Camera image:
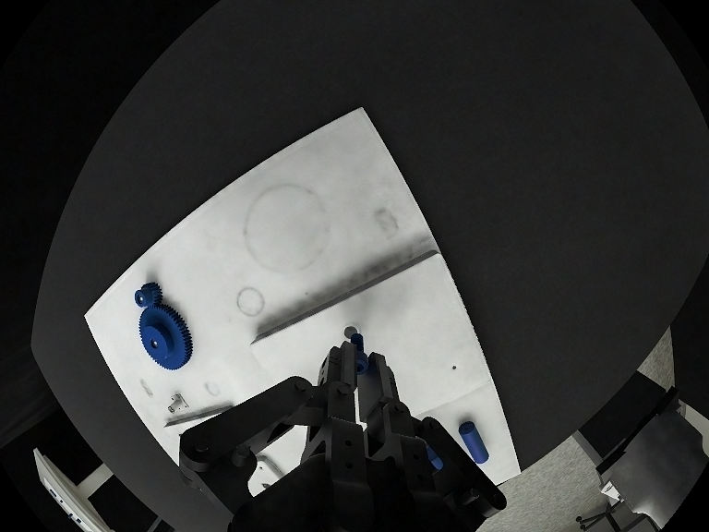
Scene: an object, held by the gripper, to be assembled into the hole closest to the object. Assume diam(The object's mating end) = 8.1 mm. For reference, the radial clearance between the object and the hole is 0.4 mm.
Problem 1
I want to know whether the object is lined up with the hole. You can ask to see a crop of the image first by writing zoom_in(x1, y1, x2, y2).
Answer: zoom_in(300, 290, 400, 390)
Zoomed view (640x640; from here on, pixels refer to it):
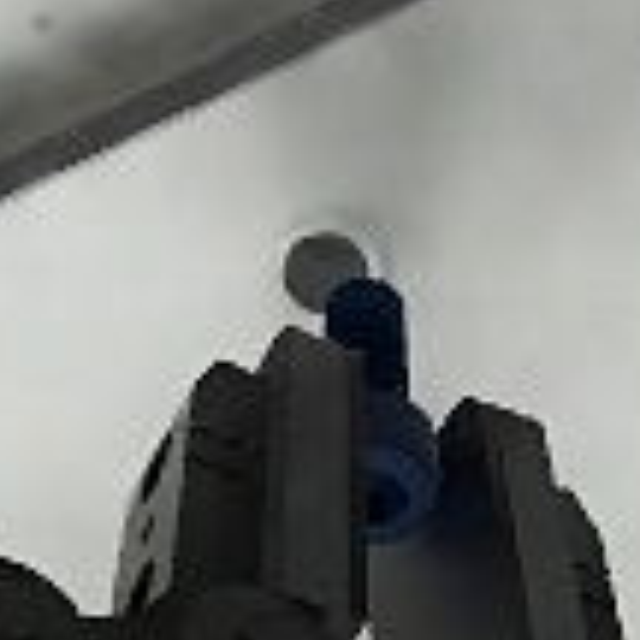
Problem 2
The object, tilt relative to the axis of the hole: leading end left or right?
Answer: Left
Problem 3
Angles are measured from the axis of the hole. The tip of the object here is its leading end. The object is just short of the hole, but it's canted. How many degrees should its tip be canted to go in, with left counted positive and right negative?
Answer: -7.4°
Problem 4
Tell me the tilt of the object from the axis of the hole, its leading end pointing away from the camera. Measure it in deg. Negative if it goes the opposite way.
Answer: -13.5
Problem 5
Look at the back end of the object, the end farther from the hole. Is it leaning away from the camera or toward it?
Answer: Away
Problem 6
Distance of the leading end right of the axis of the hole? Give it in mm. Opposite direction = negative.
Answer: 4.6
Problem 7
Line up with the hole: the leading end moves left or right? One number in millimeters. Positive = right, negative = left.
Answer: -4.6
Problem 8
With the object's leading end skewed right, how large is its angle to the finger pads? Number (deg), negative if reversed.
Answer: -0.8
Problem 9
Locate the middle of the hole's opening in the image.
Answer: (325, 274)
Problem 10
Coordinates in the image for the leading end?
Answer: (364, 306)
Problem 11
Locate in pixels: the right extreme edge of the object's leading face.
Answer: (404, 312)
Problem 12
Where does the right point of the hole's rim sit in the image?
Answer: (368, 283)
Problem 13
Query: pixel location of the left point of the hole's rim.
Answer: (282, 264)
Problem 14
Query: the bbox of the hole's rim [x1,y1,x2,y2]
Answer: [282, 233, 368, 313]
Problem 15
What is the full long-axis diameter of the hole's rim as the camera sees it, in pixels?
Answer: 87
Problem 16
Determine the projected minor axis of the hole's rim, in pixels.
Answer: 79
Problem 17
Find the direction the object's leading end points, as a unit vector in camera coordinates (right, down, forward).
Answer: [0.00, -0.39, 0.92]
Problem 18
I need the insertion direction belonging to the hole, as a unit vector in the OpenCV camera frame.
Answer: [0.08, -0.14, 0.99]
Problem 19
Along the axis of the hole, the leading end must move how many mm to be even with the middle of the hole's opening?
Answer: 7.1 mm
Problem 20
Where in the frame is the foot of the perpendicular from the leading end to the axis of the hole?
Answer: (318, 300)
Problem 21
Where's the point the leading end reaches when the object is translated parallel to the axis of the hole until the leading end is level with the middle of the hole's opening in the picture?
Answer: (369, 280)
